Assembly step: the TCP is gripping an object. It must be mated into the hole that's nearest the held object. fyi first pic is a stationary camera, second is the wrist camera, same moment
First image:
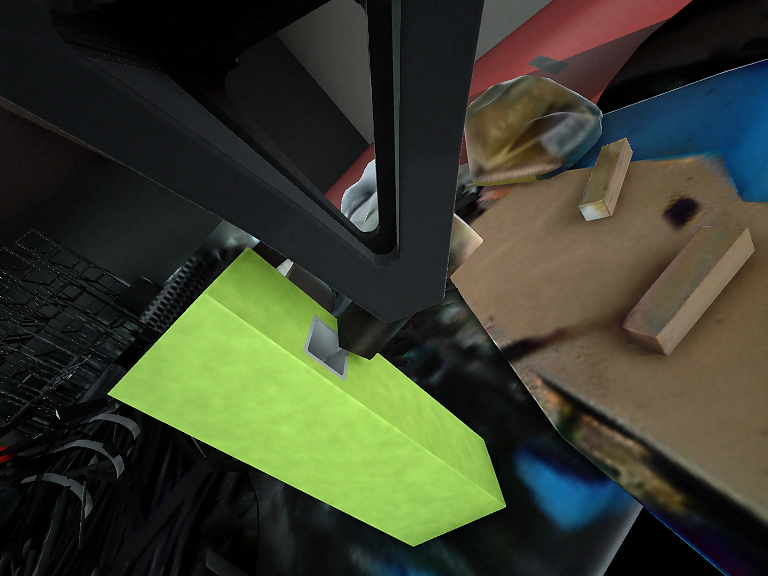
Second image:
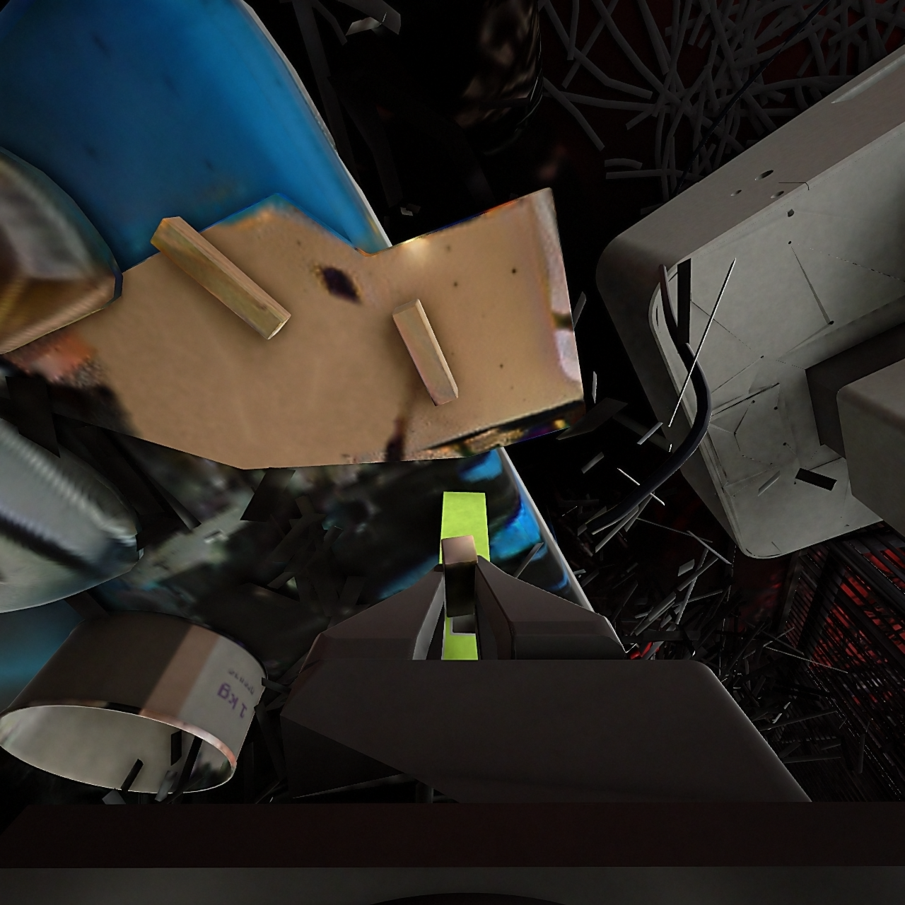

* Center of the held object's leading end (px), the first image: [352, 339]
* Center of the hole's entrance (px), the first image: [329, 346]
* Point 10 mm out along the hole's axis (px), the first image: [357, 324]
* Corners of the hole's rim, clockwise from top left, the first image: [316, 319], [347, 343], [343, 376], [307, 350]
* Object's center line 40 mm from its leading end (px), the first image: [458, 220]
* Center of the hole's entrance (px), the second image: [468, 619]
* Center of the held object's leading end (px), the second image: [459, 604]
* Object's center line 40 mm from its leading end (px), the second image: [459, 549]
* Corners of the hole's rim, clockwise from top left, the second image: [453, 606], [483, 607], [484, 633], [452, 632]
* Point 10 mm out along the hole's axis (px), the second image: [469, 604]
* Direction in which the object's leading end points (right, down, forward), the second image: [0.01, 0.72, 0.70]
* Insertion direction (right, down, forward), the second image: [-0.02, 0.83, 0.56]
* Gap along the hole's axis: 3.5 mm
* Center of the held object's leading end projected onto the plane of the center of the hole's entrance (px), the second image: [458, 609]
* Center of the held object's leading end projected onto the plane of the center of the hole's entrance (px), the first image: [343, 347]

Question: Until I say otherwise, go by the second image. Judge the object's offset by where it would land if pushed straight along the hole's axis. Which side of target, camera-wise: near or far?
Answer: Far.

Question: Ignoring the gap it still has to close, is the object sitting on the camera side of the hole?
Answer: No

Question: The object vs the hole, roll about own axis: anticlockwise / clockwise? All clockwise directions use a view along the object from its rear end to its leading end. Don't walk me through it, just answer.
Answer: Anticlockwise

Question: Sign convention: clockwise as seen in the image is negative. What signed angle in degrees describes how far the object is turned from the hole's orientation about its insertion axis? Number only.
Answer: 9

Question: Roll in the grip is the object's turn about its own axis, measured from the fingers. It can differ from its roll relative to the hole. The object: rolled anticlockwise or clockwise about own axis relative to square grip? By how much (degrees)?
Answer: Anticlockwise, 8°

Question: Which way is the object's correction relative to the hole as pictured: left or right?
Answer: Right

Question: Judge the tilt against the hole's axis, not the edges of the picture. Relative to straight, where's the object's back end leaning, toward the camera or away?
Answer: It's leaning toward the camera.
